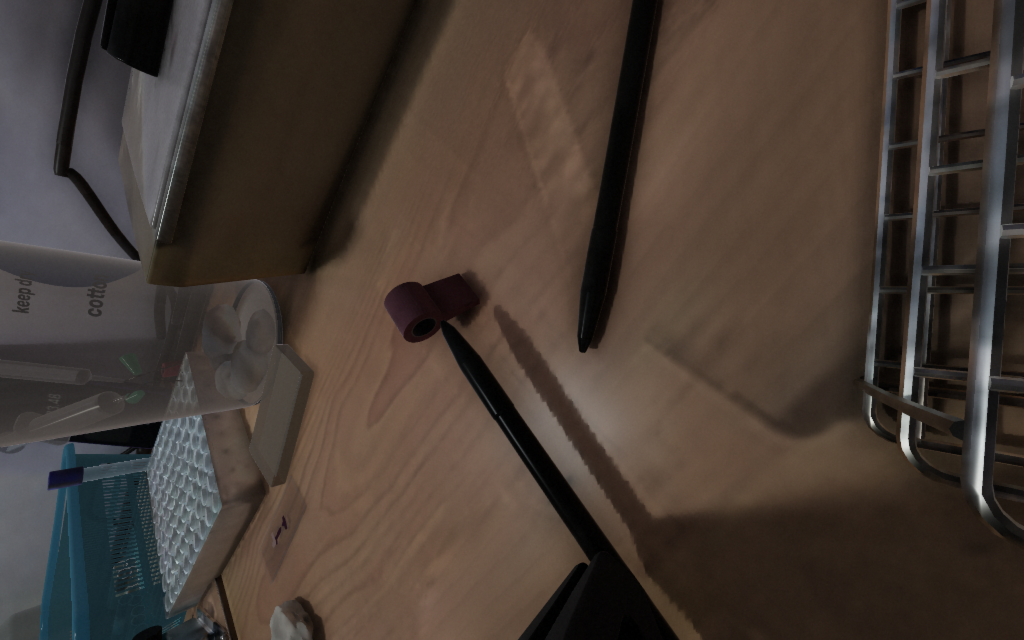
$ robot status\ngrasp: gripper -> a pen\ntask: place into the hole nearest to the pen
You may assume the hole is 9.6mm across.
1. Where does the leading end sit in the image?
x=442, y=321
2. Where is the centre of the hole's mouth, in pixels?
x=424, y=327
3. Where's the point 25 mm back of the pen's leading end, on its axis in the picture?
x=478, y=373
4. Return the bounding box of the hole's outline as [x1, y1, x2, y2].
[412, 318, 435, 336]
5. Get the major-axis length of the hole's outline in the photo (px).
25
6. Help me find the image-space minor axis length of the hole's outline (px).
14
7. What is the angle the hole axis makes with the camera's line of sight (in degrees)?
57
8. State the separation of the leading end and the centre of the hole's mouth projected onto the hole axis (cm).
0.5
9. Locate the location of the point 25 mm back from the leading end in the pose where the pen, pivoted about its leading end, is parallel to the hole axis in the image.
x=477, y=371
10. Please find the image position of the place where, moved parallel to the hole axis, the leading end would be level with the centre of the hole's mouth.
x=435, y=312
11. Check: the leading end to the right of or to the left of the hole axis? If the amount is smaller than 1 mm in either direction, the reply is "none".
right
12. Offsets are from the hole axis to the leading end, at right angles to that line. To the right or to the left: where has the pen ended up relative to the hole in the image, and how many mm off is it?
To the right, 7 mm
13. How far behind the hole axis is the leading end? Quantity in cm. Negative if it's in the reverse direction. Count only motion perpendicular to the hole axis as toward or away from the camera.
-0.4
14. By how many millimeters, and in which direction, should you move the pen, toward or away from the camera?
4 mm away from the camera
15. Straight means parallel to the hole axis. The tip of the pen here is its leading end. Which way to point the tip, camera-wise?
Away from the camera.
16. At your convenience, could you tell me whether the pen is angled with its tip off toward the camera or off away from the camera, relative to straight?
Toward
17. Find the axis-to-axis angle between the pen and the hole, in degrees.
5
